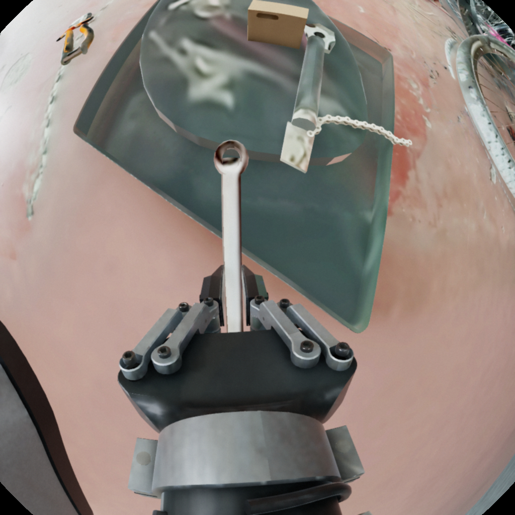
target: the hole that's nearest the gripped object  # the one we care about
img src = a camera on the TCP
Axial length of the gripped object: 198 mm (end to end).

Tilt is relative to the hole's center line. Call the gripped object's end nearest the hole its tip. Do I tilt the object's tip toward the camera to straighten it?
No.
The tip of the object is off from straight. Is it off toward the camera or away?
toward
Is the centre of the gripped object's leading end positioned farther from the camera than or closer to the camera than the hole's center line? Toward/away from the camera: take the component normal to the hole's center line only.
Closer
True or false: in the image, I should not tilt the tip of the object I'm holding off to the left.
True
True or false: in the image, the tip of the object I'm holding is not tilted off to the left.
False
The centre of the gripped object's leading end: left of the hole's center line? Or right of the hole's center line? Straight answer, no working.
Right
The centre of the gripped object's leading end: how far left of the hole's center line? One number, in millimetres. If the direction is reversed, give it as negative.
-4.6
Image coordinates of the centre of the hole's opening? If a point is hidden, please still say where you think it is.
(267, 16)
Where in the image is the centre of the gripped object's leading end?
(230, 139)
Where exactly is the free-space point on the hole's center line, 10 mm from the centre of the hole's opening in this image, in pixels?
(265, 19)
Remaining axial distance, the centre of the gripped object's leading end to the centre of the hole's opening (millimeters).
Unclear at this size: roughly 176 to 211 mm. A closer look would settle it.
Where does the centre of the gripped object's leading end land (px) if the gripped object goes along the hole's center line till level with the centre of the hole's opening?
(274, 9)
